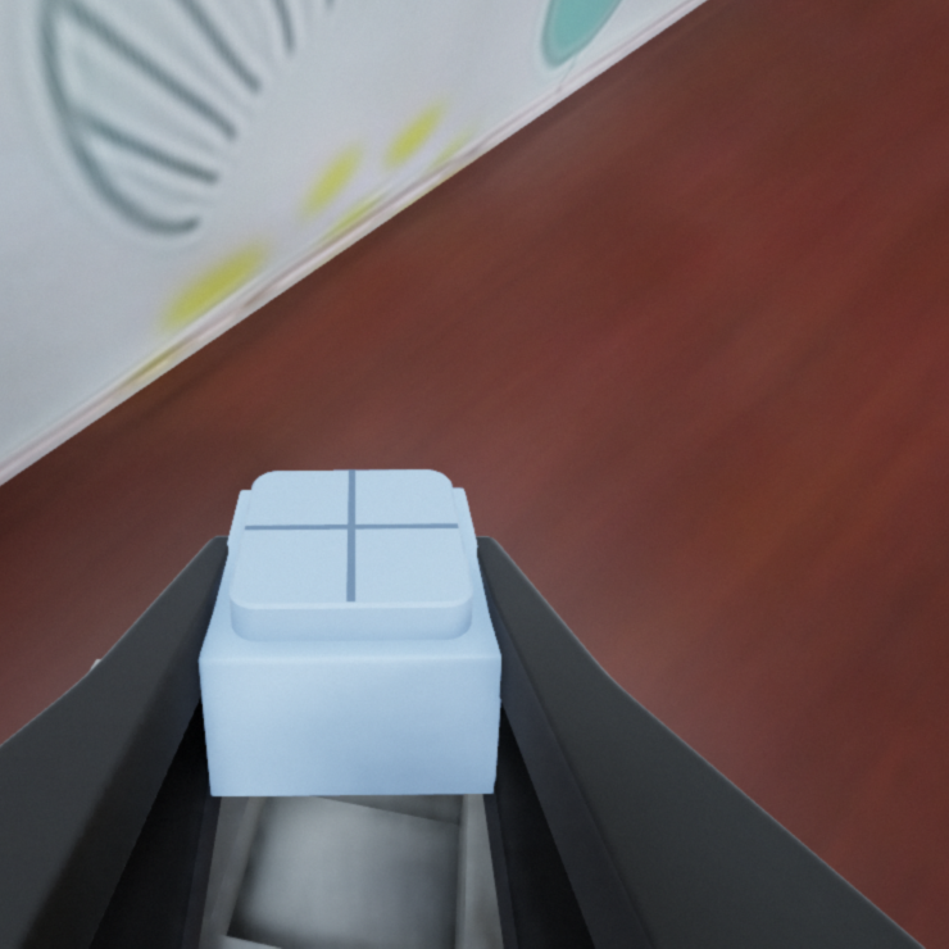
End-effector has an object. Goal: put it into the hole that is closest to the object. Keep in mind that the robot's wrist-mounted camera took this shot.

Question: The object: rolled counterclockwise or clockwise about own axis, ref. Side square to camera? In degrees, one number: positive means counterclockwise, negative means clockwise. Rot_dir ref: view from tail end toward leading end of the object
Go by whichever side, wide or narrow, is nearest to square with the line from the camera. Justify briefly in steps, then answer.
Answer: Across its leading end, its midline runs from (231, 684) to (475, 681)
Square to the camera, that would run from (231, 685) to (474, 680)
So it's rolled about 1° clockwise
Answer: -1
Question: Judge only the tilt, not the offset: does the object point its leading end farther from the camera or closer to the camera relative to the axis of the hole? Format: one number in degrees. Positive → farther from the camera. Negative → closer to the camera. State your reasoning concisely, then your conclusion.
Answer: If it were straight, the object would be seen about 45° from end-on
It's seen about 44° from end-on
Its tail end leans 45 - 44 = 1° closer to the camera, so its leading end points farther from the camera
Answer: 1
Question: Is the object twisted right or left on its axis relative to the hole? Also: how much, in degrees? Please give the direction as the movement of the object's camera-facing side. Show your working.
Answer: Across its leading end, its midline runs from (231, 684) to (475, 681)
Matched to the hole, that would run from (235, 668) to (476, 697)
So it's rolled about 9° right
Answer: 9° right
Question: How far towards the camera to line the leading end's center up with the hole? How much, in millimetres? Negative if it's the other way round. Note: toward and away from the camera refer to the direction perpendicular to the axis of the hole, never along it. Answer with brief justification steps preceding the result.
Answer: Leading end at (353, 683), hole at (353, 835)
Gap along the axis ≈ 29.7 mm
Pushed straight in, it lands at (339, 848)
Its miss has a component of 14.3 px closer to the camera
Scale that way ≈ 6.84 px/mm
Offset = 14.3 / 6.84 = 2.1 mm
Answer: -2.1
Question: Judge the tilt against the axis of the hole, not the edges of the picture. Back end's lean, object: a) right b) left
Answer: b
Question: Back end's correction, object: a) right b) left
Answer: a
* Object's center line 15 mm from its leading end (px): (352, 588)
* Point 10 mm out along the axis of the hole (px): (357, 783)
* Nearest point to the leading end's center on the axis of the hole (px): (368, 672)
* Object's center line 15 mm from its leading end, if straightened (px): (361, 587)
